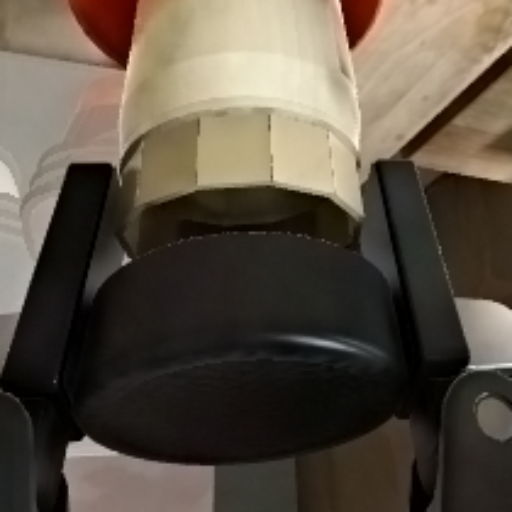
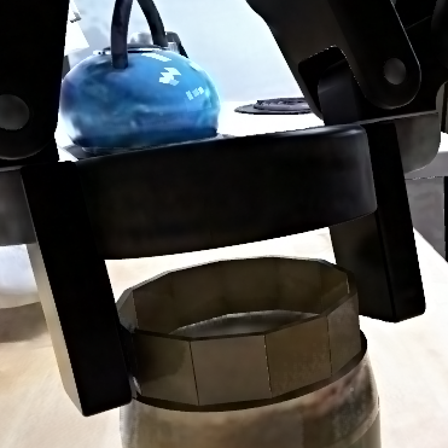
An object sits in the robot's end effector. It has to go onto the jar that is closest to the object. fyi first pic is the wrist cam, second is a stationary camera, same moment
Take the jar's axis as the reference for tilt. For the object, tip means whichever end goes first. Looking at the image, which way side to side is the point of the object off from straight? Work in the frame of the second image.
Right
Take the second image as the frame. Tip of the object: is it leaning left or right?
Right.
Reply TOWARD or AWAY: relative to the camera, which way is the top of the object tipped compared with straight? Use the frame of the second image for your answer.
AWAY
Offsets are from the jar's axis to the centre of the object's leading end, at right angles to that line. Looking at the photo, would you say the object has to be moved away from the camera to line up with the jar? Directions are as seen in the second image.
Yes
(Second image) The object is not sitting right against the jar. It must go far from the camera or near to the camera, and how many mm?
Far from the camera, by 2.1 mm.
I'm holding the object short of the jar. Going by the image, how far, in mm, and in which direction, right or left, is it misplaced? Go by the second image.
0.9 mm, right
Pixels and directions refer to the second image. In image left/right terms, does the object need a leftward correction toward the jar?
Yes
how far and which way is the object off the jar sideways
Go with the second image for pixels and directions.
0.9 mm right
